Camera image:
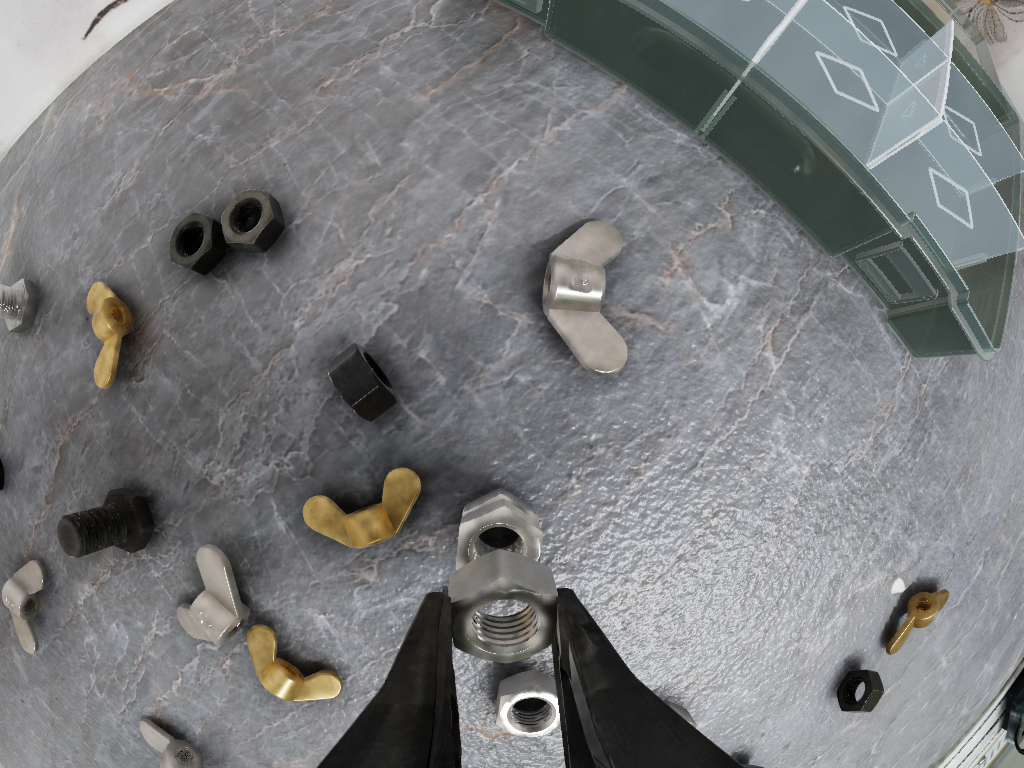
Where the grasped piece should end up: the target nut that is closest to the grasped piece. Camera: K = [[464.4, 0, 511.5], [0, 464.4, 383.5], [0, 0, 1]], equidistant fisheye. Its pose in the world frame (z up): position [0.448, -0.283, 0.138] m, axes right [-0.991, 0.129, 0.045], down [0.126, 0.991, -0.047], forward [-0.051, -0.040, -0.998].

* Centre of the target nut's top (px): (498, 552)
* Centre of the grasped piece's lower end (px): (501, 591)
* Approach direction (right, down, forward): [-0.05, 0.05, 1.00]
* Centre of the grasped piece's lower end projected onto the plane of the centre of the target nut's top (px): (500, 563)

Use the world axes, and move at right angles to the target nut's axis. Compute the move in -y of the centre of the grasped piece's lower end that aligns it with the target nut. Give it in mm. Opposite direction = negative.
+3

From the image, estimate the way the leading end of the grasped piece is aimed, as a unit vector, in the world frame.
[-0.01, -0.29, -0.96]

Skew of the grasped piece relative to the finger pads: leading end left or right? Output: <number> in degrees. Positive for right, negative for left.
0

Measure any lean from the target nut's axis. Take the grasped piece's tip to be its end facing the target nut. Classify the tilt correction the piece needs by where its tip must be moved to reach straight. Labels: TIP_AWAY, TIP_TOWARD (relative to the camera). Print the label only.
TIP_AWAY

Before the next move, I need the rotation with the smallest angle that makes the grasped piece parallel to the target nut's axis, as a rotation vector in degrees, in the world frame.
[17, 0, 0]

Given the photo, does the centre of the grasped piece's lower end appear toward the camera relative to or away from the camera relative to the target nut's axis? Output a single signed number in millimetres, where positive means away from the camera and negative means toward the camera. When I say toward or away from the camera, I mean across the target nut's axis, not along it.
+3

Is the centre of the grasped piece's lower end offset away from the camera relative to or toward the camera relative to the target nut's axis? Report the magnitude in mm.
3 mm away
